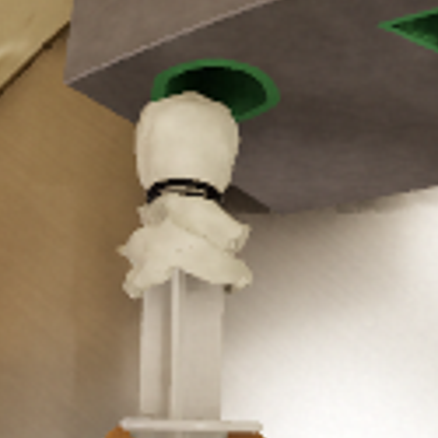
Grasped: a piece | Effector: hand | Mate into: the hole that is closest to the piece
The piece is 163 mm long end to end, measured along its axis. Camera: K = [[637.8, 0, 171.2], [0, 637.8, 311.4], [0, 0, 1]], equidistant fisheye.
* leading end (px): [188, 104]
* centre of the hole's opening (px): [215, 94]
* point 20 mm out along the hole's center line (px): [215, 187]
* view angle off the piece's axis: 60°
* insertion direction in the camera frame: [0.02, -0.98, 0.20]
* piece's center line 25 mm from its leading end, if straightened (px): [186, 227]
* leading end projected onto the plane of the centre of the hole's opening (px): [188, 88]
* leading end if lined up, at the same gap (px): [215, 110]
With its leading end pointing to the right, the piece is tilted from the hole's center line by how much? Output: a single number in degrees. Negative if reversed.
0
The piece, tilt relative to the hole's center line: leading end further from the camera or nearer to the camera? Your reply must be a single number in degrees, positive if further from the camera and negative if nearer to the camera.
0
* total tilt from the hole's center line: 0°
